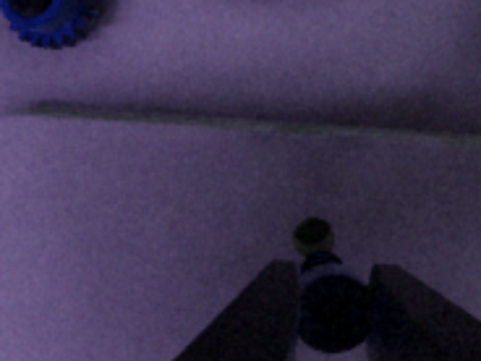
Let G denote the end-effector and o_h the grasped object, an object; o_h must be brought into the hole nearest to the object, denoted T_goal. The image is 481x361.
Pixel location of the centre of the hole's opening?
[313, 238]

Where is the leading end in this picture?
[322, 270]

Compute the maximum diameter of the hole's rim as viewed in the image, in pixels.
42

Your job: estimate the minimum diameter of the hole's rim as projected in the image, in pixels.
40

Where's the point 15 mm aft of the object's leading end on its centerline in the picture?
[326, 291]

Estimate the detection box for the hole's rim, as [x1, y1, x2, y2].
[292, 217, 334, 258]

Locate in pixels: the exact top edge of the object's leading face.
[322, 249]

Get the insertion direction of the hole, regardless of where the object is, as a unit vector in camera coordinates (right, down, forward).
[0.08, -0.06, 0.99]

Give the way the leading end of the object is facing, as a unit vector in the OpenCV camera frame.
[0.08, -0.06, 1.00]

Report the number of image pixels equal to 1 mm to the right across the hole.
4.6

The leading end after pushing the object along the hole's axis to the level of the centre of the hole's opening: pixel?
[317, 250]

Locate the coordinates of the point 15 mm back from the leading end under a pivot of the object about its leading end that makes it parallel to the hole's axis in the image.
[326, 292]

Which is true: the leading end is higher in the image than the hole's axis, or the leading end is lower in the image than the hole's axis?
Lower
